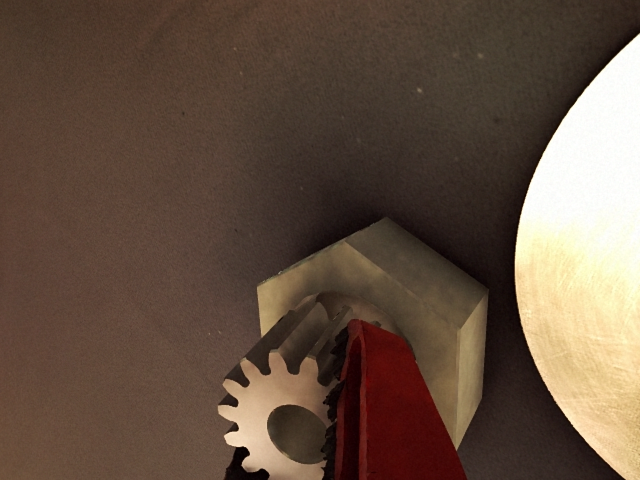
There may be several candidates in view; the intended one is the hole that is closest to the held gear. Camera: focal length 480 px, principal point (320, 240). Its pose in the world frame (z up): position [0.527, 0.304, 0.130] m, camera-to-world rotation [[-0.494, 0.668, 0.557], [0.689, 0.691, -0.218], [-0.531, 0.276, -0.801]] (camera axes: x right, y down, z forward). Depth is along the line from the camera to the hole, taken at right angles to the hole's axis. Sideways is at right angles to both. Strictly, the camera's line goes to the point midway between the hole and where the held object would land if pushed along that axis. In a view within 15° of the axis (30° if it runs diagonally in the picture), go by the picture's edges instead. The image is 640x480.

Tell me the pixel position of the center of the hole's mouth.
(347, 363)
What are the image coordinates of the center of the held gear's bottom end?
(335, 373)
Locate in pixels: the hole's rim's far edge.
(309, 400)
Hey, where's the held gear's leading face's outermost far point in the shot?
(294, 415)
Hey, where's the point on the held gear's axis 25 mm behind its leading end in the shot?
(299, 433)
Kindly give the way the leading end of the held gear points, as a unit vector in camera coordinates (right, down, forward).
[0.36, -0.30, 0.88]
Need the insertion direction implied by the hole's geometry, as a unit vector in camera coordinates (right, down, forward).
[0.53, -0.28, 0.80]
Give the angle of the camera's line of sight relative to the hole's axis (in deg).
43°
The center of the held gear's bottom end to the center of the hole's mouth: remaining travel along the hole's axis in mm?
5.8 mm
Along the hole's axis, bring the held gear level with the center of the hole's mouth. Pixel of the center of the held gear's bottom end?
(346, 362)
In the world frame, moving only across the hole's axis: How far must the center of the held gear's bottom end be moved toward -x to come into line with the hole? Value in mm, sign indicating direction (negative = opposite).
0.1
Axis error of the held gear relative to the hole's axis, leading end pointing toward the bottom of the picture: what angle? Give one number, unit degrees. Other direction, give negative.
-9
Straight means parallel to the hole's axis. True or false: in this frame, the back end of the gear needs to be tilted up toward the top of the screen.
True
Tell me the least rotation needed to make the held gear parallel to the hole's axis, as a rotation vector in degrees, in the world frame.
[9, 7, 0]
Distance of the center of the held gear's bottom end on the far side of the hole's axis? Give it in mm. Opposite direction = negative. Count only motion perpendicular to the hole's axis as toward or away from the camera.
0.1
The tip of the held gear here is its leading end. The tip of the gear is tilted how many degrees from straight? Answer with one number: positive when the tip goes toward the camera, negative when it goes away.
-7°
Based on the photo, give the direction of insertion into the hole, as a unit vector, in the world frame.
[0.00, 0.00, -1.00]
